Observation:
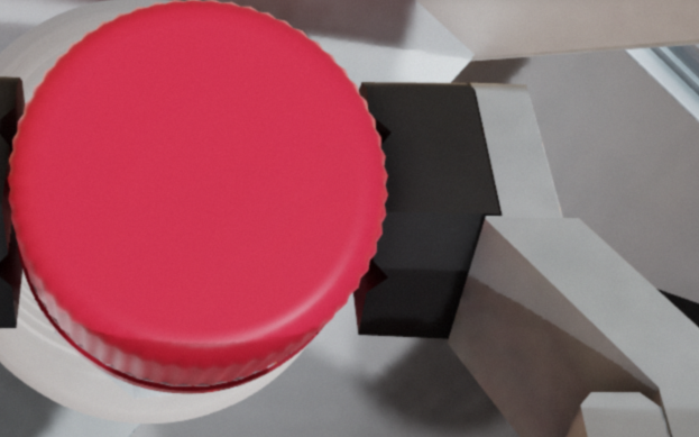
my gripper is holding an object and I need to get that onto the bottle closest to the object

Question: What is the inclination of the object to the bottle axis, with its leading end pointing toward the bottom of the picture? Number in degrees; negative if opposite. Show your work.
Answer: Leading end at (185, 223)
20 mm back along its center line: (198, 175)
If it were straight, that would be at (203, 249)
The difference has a component of 72.2 px toward the top of the picture
At about 12.55 px/mm, that's 72.2 / 12.55 = 5.8 mm
Its back end leans asin(5.8 / 20) = 17° that way, so its leading end points toward the bottom of the picture
Final answer: +17

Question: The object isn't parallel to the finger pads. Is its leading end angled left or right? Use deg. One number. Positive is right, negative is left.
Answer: -2

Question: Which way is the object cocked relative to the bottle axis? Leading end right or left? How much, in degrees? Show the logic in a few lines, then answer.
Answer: Leading end at (185, 223)
20 mm back along its center line: (198, 175)
If it were straight, that would be at (203, 249)
The difference has a component of 4.2 px left
At about 12.51 px/mm, that's 4.2 / 12.51 = 0.3 mm
Its back end leans asin(0.3 / 20) = 1° that way, so its leading end points right
Final answer: 1 deg right

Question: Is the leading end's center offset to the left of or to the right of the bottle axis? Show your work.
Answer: Leading end at (185, 223), bottle at (174, 269)
Gap along the axis ≈ 4.3 mm
Pushed straight on, it lands at (182, 219)
Its miss has a component of 7.8 px right
Scale that way ≈ 10.2 px/mm
Offset = 7.8 / 10.2 = 0.8 mm
Final answer: right

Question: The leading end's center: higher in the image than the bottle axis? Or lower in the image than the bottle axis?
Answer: higher

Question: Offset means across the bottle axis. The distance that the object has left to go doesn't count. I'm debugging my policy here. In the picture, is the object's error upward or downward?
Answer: Upward

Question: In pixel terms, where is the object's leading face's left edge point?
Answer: (18, 224)

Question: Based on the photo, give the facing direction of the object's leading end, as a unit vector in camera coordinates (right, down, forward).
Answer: [-0.02, 0.27, 0.96]
